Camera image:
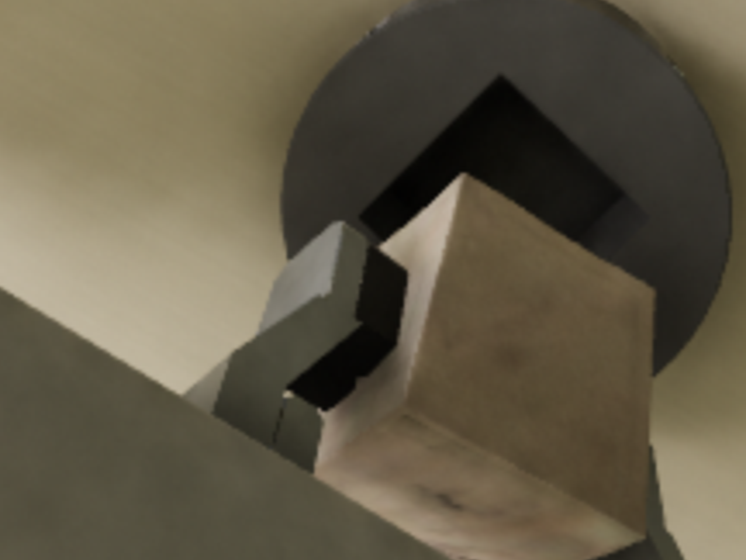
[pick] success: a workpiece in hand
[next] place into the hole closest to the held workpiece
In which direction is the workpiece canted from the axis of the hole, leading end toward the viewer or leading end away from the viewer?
toward

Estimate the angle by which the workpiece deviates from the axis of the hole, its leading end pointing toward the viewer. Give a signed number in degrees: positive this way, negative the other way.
+29

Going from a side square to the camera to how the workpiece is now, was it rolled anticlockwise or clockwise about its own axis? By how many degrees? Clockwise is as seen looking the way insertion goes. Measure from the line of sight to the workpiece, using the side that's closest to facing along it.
28 deg clockwise

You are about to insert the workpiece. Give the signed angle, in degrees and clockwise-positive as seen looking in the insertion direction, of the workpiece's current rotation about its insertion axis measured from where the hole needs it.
-5°

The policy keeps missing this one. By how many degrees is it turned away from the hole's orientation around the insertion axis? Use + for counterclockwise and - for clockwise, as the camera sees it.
5°

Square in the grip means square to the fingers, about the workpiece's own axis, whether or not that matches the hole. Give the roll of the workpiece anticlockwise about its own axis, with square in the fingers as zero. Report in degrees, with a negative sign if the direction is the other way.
+8

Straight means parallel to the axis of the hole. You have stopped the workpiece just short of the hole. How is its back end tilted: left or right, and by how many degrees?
Left, 4°

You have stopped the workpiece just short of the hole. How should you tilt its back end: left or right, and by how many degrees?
Right, 4°
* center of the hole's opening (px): [503, 217]
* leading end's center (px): [493, 283]
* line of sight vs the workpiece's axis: 54 deg
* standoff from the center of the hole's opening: 29.6 mm
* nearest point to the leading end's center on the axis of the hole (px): [495, 280]
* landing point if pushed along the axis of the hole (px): [501, 220]
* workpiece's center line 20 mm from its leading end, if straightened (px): [485, 340]
